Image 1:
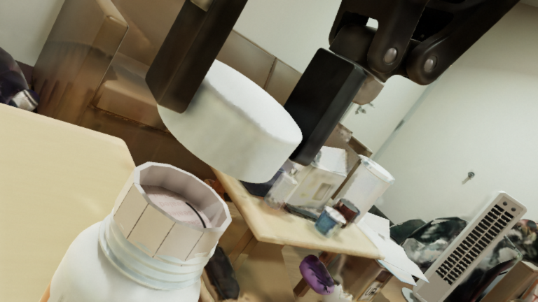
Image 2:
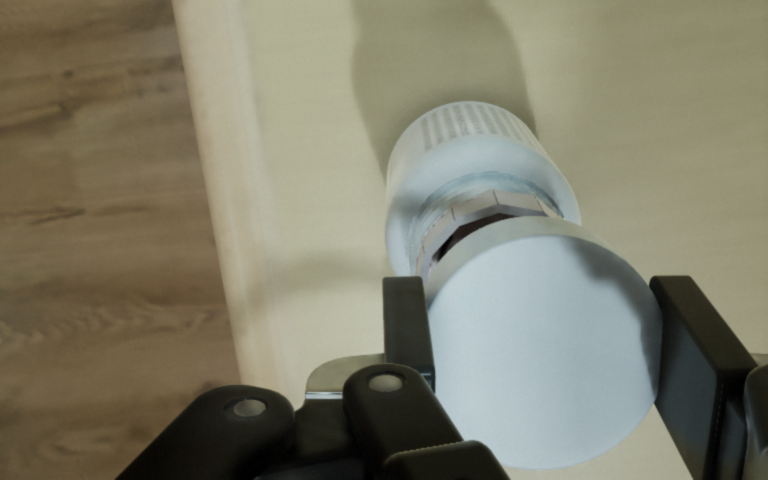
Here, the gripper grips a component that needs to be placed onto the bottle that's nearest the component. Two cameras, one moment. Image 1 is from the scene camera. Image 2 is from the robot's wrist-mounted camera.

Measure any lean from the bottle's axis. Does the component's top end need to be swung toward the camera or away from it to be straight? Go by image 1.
The top end needs to be swung away from the camera.

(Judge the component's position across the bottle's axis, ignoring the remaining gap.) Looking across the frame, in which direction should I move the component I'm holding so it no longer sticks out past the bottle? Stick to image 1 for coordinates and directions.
To the right.

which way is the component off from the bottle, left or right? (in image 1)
left

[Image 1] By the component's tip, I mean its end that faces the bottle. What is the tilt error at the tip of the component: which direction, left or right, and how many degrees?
Left, 3°

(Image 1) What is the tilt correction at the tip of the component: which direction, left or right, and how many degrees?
Right, 3°

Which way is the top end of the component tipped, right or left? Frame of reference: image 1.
It's tipped right.

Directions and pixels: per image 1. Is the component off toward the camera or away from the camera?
toward the camera
